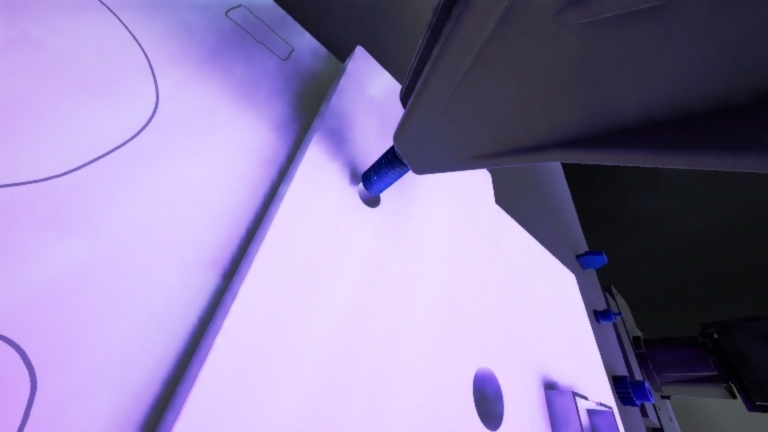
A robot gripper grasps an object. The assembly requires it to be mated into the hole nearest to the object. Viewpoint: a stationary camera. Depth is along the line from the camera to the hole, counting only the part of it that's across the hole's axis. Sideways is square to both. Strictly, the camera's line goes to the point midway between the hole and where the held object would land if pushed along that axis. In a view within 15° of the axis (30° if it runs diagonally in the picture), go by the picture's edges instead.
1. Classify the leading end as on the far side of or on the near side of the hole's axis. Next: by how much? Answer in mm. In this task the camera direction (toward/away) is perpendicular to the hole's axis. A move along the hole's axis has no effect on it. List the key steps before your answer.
Leading end at (371, 183), hole at (369, 194)
Gap along the axis ≈ 5.2 mm
Pushed straight in, it lands at (361, 191)
Its miss has a component of 5.0 px to the near side
Scale that way ≈ 2.14 px/mm
Offset = 5.0 / 2.14 = 2.3 mm
So: near side, 2.3 mm
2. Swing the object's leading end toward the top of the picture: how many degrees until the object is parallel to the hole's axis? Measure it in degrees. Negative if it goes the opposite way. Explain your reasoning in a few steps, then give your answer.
Leading end at (371, 183)
10 mm back along its center line: (392, 165)
If it were straight, that would be at (394, 166)
The difference has a component of 2.1 px toward the top of the picture
At about 3.77 px/mm, that's 2.1 / 3.77 = 0.6 mm
Its rear end leans asin(0.6 / 10) = 3° that way, so its leading end points toward the bottom of the picture
So: +3
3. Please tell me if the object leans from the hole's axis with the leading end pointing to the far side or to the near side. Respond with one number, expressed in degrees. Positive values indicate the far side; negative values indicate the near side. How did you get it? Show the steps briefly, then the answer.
If it were straight, the object would be seen about 51° from end-on
It's seen about 48° from end-on
Its rear end leans 51 - 48 = 3° to the near side, so its leading end points to the far side
So: +3
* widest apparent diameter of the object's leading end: 27 px
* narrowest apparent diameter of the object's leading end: 18 px
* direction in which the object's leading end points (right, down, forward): [-0.59, 0.40, 0.69]
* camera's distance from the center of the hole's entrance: 8.3 cm
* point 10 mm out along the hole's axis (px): (391, 179)
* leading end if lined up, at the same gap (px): (380, 187)
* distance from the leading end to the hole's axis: 3.3 mm
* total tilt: 4 degrees
